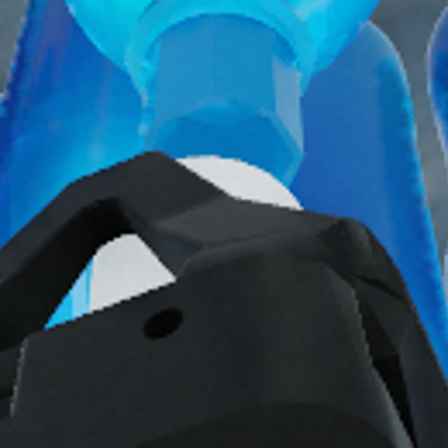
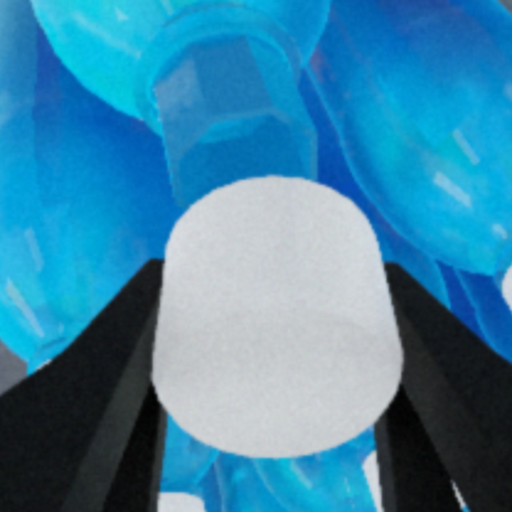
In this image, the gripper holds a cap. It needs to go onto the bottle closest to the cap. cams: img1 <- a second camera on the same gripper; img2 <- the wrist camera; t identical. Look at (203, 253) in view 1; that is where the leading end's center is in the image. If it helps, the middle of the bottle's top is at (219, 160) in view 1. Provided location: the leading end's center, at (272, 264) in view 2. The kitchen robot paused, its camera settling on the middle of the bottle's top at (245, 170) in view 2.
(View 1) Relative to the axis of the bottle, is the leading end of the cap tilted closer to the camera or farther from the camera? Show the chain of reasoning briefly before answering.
Leading end at (203, 253)
10 mm back along its center line: (206, 294)
If it were straight, that would be at (202, 308)
The difference has a component of 12.3 px closer to the camera
At about 5.08 px/mm, that's 12.3 / 5.08 = 2.4 mm
Its rear end leans asin(2.4 / 10) = 14° that way, so its leading end points farther from the camera
Answer: Farther
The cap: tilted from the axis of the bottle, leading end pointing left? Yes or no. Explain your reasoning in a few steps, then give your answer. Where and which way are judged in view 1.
Leading end at (203, 253)
10 mm back along its center line: (206, 294)
If it were straight, that would be at (202, 308)
The difference has a component of 3.7 px right
At about 7.5 px/mm, that's 3.7 / 7.5 = 0.5 mm
Its rear end leans asin(0.5 / 10) = 3° that way, so its leading end points left
Answer: Yes
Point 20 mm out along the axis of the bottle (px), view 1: (218, 257)
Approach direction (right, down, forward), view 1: [0.05, -0.58, 0.81]
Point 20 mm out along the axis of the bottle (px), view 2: (275, 261)
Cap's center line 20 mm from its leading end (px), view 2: (277, 366)
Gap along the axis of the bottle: 18.4 mm
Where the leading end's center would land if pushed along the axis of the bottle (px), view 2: (245, 181)
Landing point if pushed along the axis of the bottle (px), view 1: (205, 164)
